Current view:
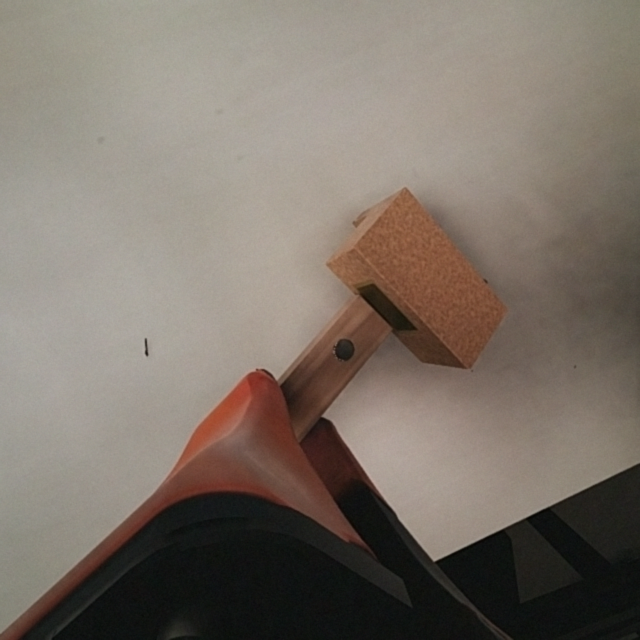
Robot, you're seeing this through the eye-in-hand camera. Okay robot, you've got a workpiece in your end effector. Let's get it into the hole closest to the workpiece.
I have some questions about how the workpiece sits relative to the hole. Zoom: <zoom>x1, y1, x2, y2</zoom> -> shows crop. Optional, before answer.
<zoom>230, 260, 430, 460</zoom>
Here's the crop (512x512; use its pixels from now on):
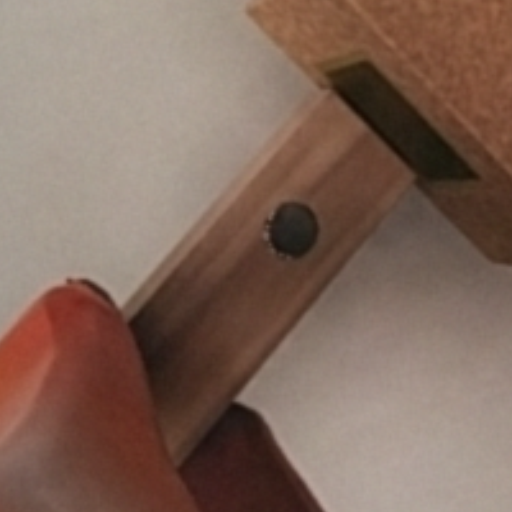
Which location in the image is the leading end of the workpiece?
x=364, y=132
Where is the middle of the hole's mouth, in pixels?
x=401, y=124
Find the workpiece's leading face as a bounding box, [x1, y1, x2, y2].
[311, 86, 419, 176]
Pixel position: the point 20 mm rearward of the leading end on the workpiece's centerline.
x=271, y=241
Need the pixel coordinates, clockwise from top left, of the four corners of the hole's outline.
x=323, y=72, x=367, y=59, x=482, y=180, x=429, y=180
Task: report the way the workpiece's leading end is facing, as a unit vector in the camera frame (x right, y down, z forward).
[0.65, -0.74, 0.17]
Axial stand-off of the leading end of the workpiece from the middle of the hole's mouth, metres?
0.0019 m
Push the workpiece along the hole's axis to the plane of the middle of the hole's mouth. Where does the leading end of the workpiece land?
x=372, y=122
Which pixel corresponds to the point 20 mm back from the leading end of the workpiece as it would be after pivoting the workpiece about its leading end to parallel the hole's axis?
x=276, y=243
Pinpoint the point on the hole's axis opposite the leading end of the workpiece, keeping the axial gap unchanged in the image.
x=393, y=135
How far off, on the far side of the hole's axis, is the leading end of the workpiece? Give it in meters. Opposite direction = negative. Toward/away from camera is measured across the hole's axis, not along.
+0.0052
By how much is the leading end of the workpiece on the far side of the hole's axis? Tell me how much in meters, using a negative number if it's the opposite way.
+0.0052
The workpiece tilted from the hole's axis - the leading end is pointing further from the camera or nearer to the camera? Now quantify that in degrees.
4.7° nearer
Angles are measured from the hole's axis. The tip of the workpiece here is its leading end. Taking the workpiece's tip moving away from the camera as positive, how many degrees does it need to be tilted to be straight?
4.7°
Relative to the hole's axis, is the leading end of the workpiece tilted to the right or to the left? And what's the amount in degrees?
1.9° right
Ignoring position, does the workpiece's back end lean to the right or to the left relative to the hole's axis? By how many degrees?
1.9° left
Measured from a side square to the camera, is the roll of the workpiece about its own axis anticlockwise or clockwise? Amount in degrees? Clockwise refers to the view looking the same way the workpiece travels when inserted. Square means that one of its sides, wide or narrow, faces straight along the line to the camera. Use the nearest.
19.9° clockwise
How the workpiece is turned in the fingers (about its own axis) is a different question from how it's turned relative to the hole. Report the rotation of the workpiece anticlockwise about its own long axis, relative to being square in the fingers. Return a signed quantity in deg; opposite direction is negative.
+6.0
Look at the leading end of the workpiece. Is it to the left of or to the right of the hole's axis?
left
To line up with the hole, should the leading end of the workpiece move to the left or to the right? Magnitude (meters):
0.0032 m right
